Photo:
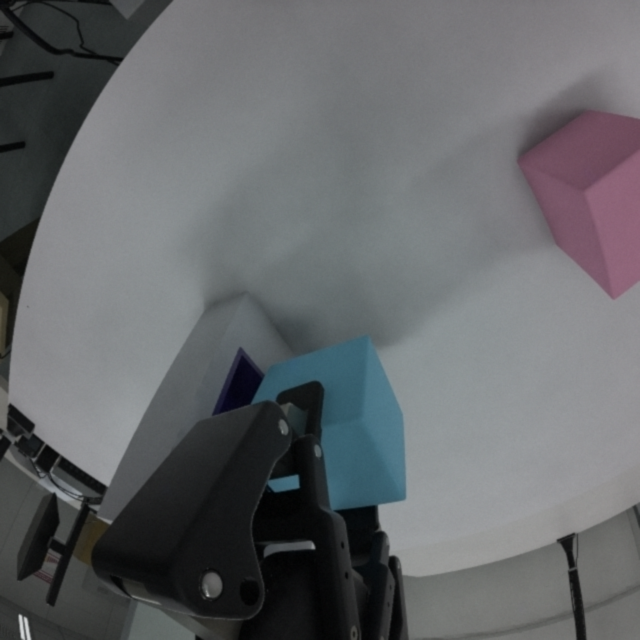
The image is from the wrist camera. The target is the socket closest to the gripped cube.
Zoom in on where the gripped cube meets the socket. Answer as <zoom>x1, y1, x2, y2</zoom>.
<zoom>80, 260, 410, 590</zoom>
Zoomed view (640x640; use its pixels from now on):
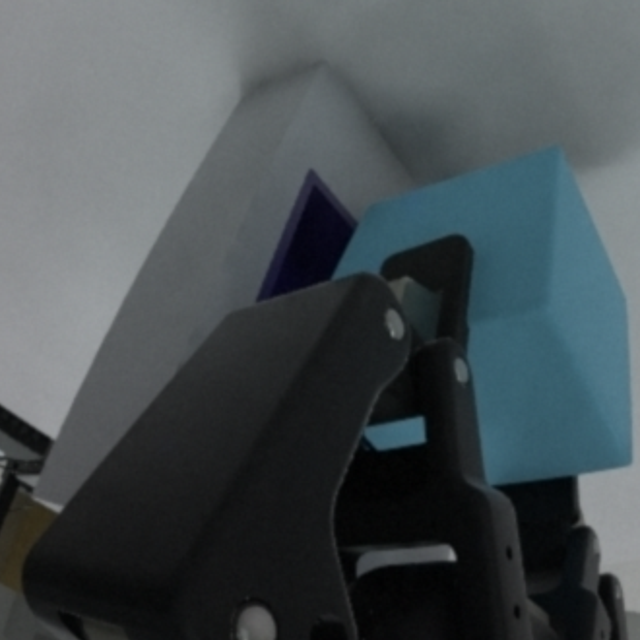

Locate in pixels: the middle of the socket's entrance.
[351, 337]

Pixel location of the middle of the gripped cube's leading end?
[390, 347]

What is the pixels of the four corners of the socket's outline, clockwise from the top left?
[313, 182], [424, 308], [394, 484], [240, 378]

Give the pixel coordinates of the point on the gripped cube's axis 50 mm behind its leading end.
[560, 311]

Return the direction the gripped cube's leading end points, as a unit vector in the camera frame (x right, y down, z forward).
[-0.89, 0.32, 0.33]

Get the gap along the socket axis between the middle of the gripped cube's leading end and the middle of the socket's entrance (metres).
0.0047 m

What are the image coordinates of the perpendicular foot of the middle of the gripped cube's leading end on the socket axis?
[365, 335]

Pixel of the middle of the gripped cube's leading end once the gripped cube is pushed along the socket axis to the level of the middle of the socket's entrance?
[376, 349]

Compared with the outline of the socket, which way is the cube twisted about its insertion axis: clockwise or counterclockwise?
It's twisted clockwise.

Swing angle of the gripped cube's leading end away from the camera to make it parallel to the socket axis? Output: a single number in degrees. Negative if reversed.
1

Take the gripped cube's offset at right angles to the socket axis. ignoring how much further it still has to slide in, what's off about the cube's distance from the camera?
it's too far

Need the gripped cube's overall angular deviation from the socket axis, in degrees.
1 degree
